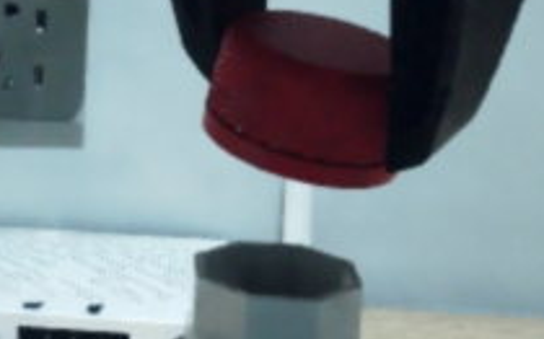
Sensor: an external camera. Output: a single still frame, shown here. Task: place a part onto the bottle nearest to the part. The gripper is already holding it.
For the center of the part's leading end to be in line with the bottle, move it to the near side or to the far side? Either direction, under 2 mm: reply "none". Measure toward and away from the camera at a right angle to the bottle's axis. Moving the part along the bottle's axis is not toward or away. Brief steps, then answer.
Lower end at [299, 142], bottle at [276, 268]
Gap along the axis ≈ 16.6 mm
Pushed straight on, it lands at [292, 244]
Its miss has a component of 25.5 px to the far side
Scale that way ≈ 2.17 px/mm
Offset = 25.5 / 2.17 = 11.8 mm
=> Near side
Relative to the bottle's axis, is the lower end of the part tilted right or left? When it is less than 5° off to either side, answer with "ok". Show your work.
Lower end at [299, 142]
10 mm back along its center line: [315, 83]
If it were straight, that would be at [304, 78]
The difference has a component of 12.0 px right
At about 6.73 px/mm, that's 12.0 / 6.73 = 1.8 mm
Its tail end leans asin(1.8 / 10) = 10° that way, so its lower end points left
=> Left
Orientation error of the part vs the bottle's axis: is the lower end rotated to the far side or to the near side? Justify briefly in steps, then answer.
Lower end at [299, 142]
10 mm back along its center line: [315, 83]
If it were straight, that would be at [304, 78]
The difference has a component of 1.7 px to the near side
At about 1.28 px/mm, that's 1.7 / 1.28 = 1.3 mm
Its tail end leans asin(1.3 / 10) = 7° that way, so its lower end points to the far side
=> Far side
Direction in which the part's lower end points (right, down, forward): [-0.17, 0.92, 0.35]
